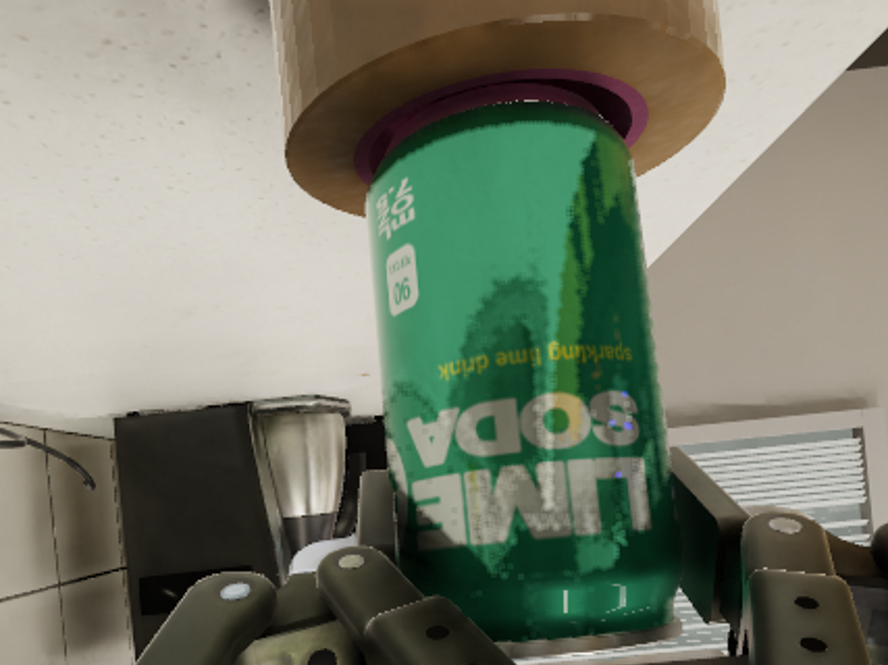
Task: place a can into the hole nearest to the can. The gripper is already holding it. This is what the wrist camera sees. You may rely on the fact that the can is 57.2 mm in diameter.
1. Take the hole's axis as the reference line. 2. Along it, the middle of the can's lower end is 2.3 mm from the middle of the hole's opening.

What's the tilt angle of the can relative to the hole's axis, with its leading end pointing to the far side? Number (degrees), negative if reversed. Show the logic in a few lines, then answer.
If it were straight, the can would be seen about 67° from end-on
It's seen about 61° from end-on
Its back end leans 67 - 61 = 6° to the near side, so its leading end points to the far side
Answer: 6
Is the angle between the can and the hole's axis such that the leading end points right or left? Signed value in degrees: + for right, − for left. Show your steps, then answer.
Leading end at (491, 149)
50 mm back along its center line: (515, 373)
If it were straight, that would be at (513, 377)
The difference has a component of 2.0 px right
At about 4.72 px/mm, that's 2.0 / 4.72 = 0.4 mm
Its back end leans asin(0.4 / 50) = 0° that way
Answer: 0
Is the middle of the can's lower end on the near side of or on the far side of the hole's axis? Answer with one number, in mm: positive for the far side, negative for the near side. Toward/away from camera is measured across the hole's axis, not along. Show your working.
Leading end at (491, 149), hole at (497, 149)
Gap along the axis ≈ 2.3 mm
Pushed straight in, it lands at (490, 139)
Its miss has a component of 11.0 px to the near side
Scale that way ≈ 1.95 px/mm
Offset = 11.0 / 1.95 = 5.6 mm
Answer: -5.6
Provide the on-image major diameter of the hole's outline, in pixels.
267 px
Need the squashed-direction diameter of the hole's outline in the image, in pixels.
113 px
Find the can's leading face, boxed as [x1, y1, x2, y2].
[383, 80, 602, 202]
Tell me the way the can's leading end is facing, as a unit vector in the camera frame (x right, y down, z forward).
[-0.09, -0.99, 0.10]
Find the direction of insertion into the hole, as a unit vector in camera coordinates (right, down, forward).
[-0.10, -1.00, 0.00]
